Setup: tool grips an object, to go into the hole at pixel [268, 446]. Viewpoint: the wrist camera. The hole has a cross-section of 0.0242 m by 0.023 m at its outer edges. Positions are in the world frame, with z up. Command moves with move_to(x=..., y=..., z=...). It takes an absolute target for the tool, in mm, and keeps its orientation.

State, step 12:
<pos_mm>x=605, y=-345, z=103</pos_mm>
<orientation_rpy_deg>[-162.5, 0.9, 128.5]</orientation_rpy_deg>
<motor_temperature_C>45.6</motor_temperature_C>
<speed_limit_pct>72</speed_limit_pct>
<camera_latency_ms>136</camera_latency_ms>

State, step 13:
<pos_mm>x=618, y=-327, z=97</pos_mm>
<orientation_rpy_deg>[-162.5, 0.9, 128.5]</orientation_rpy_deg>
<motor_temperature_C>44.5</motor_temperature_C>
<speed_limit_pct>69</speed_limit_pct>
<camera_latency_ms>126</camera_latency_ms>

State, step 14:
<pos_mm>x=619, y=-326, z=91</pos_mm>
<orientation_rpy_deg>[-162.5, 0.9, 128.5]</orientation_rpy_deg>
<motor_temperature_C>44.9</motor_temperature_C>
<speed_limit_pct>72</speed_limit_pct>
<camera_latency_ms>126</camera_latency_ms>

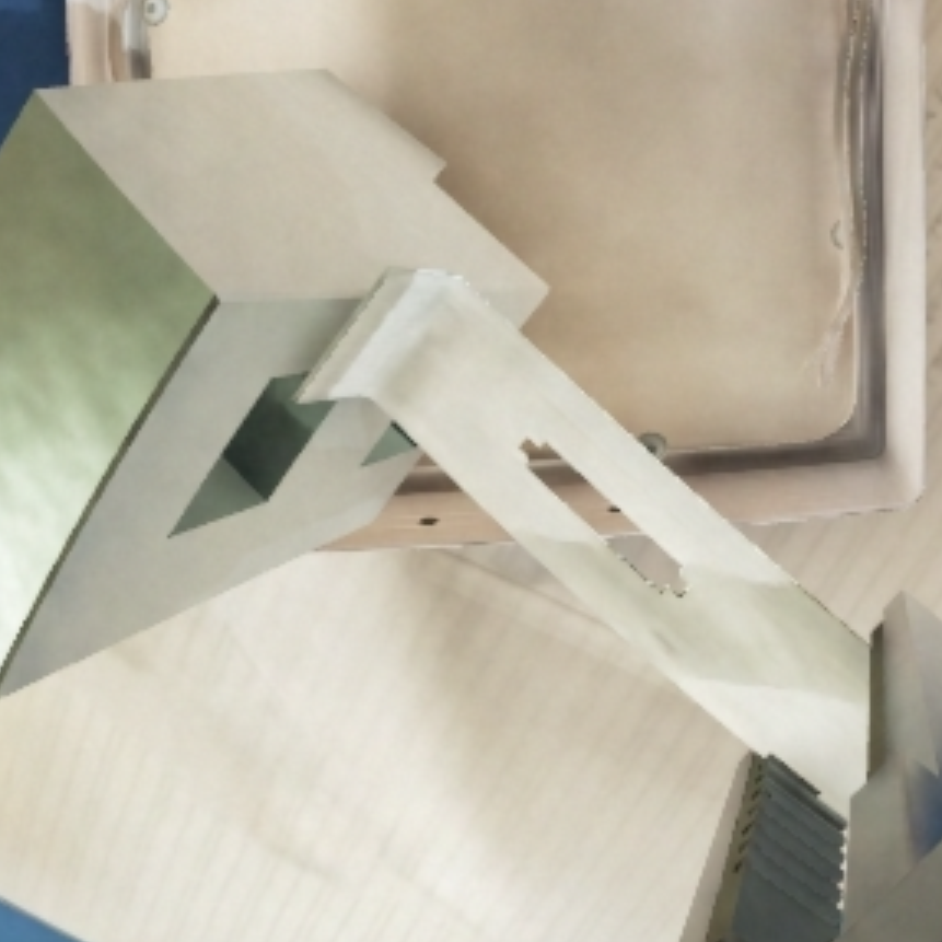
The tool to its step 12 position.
move_to(x=605, y=-345, z=103)
